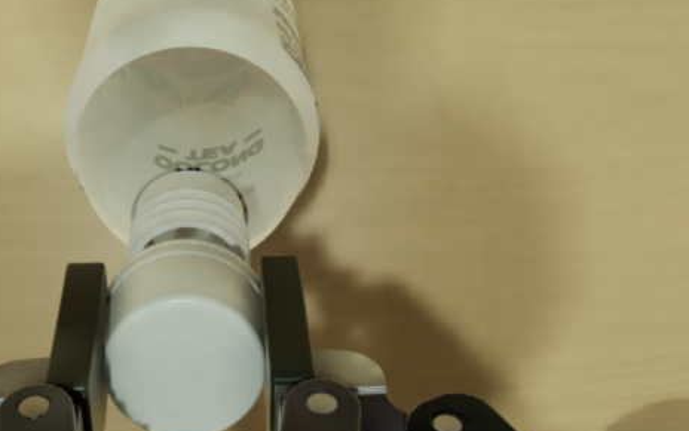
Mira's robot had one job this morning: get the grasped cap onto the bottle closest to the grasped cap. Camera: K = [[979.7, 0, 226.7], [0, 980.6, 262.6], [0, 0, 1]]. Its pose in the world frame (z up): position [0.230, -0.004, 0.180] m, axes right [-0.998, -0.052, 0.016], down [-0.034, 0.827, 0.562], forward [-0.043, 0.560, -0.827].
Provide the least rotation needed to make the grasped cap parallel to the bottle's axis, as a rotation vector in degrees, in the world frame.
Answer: [-11, 0, 0]
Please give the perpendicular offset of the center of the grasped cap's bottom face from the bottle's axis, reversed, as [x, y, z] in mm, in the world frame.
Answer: [0.0, -0.1, 0.0]
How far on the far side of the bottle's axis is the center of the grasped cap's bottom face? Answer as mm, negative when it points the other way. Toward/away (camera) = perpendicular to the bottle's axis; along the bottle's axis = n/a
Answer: 0.1
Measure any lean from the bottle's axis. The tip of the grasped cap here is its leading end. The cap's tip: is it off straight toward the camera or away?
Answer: Away, by 11°.
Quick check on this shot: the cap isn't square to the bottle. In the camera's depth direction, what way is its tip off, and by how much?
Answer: Away from the camera, 11°
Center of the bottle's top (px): [187, 270]
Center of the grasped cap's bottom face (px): [186, 314]
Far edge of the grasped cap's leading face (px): [184, 386]
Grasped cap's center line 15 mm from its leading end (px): [185, 349]
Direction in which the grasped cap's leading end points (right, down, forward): [-0.02, -0.39, 0.92]
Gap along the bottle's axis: 15.2 mm
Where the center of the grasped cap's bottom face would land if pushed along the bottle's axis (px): [187, 270]
